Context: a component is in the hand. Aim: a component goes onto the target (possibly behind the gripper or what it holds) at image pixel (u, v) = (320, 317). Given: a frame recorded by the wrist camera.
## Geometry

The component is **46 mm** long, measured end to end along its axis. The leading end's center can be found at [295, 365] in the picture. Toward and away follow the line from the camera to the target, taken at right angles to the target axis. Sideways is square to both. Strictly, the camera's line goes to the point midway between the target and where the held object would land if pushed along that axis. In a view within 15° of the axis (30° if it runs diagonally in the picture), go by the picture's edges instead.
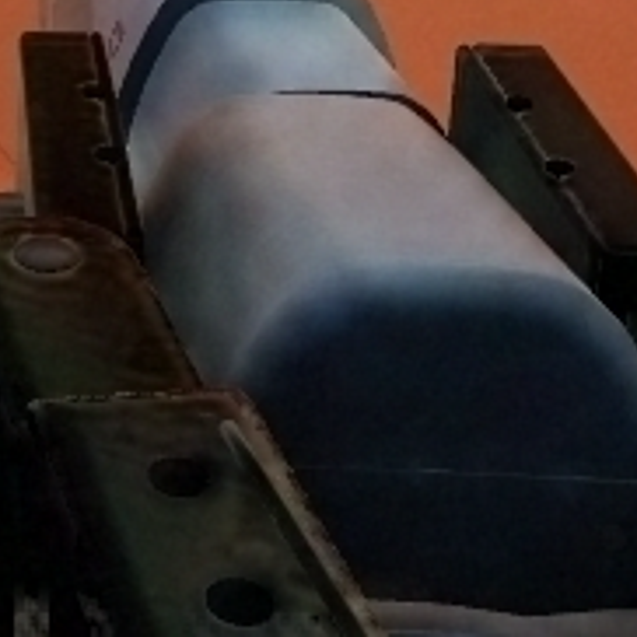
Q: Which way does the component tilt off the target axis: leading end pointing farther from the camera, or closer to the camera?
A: farther
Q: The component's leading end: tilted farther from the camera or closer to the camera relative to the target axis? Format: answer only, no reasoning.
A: farther
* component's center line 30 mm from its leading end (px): [380, 536]
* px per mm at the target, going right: 12.0
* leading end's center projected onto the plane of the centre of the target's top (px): [280, 333]
